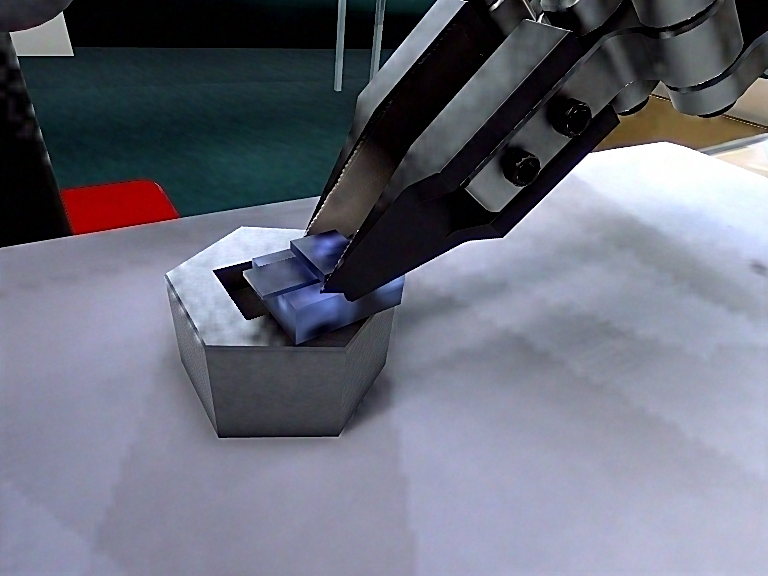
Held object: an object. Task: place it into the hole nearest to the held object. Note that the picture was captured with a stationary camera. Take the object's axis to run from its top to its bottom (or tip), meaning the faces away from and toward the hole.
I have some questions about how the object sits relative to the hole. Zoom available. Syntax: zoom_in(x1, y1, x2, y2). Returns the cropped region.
zoom_in(110, 80, 480, 450)
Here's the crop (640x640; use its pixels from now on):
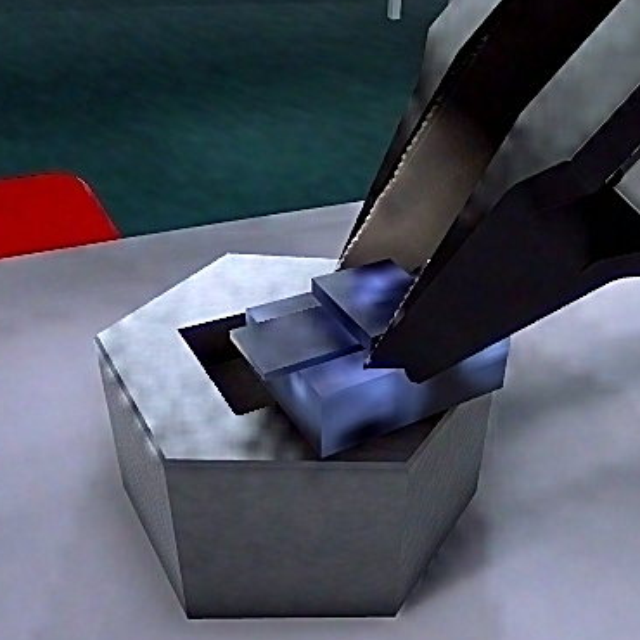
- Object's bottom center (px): (377, 377)
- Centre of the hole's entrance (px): (303, 342)
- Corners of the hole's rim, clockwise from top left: (176, 329), (356, 284), (428, 355), (236, 416)
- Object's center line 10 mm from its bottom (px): (380, 312)
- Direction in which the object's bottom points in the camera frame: [-0.10, 0.80, 0.59]

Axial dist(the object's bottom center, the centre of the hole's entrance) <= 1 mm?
Yes
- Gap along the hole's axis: 0 mm
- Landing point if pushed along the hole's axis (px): (377, 380)

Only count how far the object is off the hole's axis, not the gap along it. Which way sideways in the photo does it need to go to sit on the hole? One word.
left

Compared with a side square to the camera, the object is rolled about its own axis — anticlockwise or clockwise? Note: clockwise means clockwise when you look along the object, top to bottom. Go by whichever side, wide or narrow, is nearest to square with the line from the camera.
Anticlockwise

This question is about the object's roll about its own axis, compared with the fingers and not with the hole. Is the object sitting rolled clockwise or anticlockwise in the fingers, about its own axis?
Anticlockwise

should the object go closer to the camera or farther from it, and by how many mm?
farther from the camera, 8 mm
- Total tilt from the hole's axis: 1 deg
